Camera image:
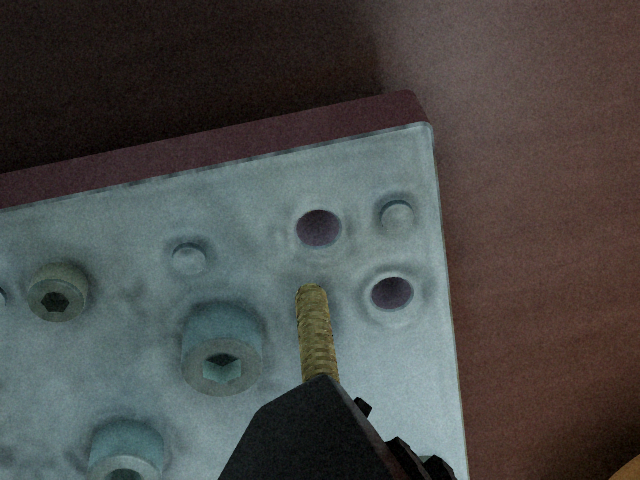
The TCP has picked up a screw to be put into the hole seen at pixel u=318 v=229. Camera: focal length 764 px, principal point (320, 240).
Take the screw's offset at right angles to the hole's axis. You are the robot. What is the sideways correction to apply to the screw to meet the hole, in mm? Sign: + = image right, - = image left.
+3 mm
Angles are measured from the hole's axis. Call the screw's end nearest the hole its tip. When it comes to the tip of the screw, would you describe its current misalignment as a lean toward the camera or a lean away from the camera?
Away
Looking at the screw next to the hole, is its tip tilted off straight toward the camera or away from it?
Its tip is tilted off away from the camera.
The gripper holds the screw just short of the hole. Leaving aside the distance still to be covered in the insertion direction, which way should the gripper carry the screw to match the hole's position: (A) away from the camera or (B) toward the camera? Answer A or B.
B
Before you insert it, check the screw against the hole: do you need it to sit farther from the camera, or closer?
Closer
